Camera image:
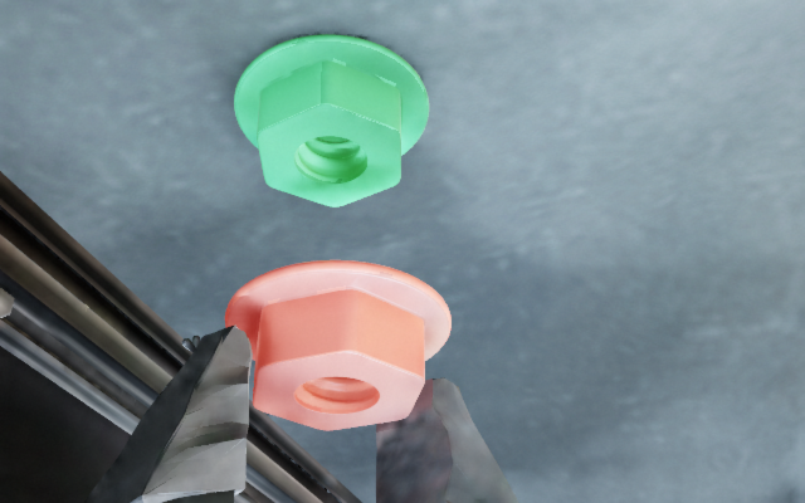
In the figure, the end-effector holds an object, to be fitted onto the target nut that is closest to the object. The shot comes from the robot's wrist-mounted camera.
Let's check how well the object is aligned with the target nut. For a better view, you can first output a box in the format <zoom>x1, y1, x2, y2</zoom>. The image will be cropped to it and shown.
<zoom>160, 40, 580, 460</zoom>
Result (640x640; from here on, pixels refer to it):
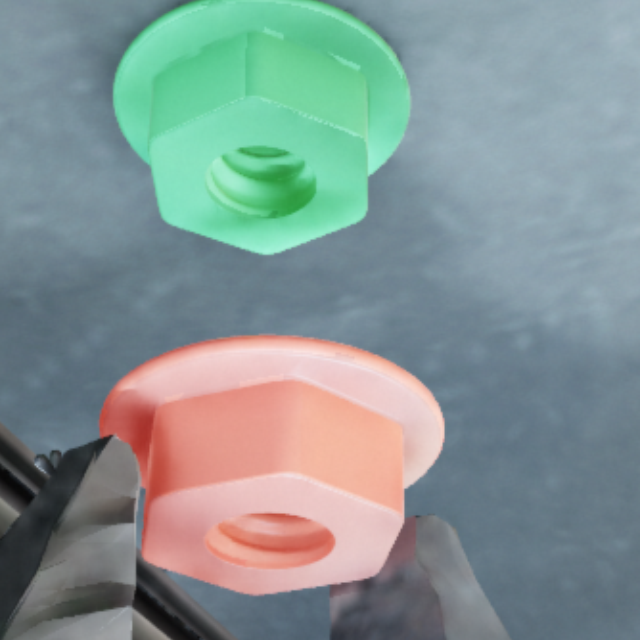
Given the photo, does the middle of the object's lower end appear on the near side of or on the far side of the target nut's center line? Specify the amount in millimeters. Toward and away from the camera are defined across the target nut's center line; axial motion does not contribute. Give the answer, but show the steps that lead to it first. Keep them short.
Leading end at [273, 426], target nut at [259, 184]
Gap along the axis ≈ 29.4 mm
Pushed straight on, it lands at [278, 201]
Its miss has a component of 16.4 px to the far side
Scale that way ≈ 5.77 px/mm
Offset = 16.4 / 5.77 = 2.8 mm
=> 2.8 mm to the far side
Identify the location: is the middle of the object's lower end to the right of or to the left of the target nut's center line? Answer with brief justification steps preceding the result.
Leading end at [273, 426], target nut at [259, 184]
Gap along the axis ≈ 29.4 mm
Pushed straight on, it lands at [278, 201]
Its miss has a component of 18.7 px right
Scale that way ≈ 8.92 px/mm
Offset = 18.7 / 8.92 = 2.1 mm
=> right
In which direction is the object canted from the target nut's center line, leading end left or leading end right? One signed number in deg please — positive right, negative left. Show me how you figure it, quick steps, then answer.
Leading end at [273, 426]
10 mm back along its center line: [270, 515]
If it were straight, that would be at [271, 515]
The difference has a component of 0.8 px left
At about 10.37 px/mm, that's 0.8 / 10.37 = 0.1 mm
Its back end leans asin(0.1 / 10) = 1° that way, so its leading end points right
=> +1
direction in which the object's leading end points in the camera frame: [-0.02, -0.82, 0.57]
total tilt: 0 deg
